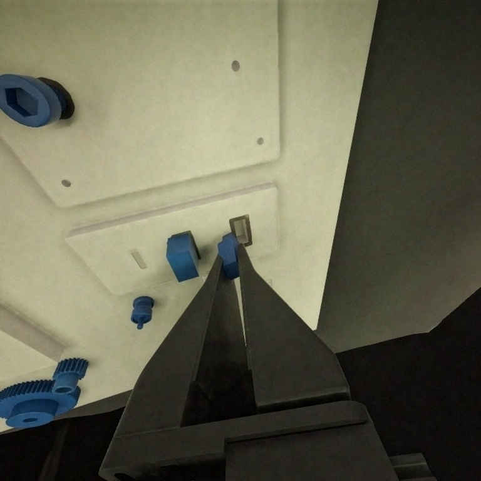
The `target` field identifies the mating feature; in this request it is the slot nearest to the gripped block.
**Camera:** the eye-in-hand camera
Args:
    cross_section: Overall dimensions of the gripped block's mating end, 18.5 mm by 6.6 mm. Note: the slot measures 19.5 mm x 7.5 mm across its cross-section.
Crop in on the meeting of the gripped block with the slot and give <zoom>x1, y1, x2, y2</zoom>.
<zoom>170, 200, 270, 300</zoom>
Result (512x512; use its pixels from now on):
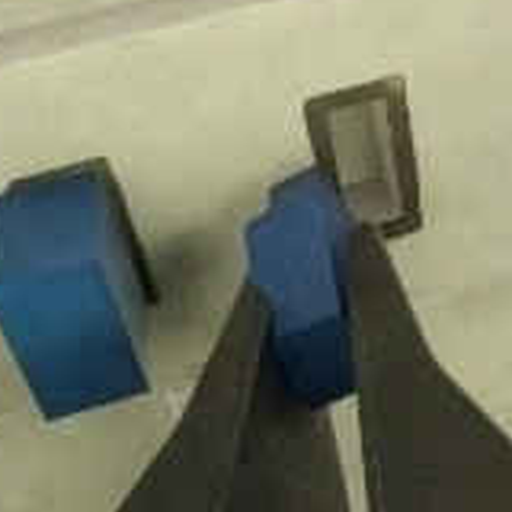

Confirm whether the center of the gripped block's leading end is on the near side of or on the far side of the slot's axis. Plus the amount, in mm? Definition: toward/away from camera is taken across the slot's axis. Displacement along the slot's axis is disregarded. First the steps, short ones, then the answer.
Leading end at [333, 233], slot at [367, 169]
Gap along the axis ≈ 5.3 mm
Pushed straight in, it lands at [323, 207]
Its miss has a component of 19.6 px to the far side
Scale that way ≈ 6.31 px/mm
Offset = 19.6 / 6.31 = 3.1 mm
Final answer: 3.1 mm to the far side

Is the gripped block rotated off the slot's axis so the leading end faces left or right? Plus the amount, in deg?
11° right

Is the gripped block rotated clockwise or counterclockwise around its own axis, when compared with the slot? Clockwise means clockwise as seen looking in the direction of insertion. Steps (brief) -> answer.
Across its leading end, its midline runs from [309, 244] to [356, 221]
Matched to the slot, that would run from [306, 236] to [359, 229]
So it's rolled about 20° counterclockwise
Final answer: Counterclockwise

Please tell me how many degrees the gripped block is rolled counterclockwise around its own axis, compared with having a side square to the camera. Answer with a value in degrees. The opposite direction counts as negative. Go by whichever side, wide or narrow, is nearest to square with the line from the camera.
33

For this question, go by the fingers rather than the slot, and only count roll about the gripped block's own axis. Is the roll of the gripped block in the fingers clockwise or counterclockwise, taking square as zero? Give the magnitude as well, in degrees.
11° counterclockwise

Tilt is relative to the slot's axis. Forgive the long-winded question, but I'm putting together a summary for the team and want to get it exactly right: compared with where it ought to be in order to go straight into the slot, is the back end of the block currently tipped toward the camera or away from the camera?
Toward
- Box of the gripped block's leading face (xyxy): [270, 162, 392, 299]
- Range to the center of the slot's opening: 12.9 cm
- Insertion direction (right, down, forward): [-0.24, -0.59, 0.77]
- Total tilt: 16°
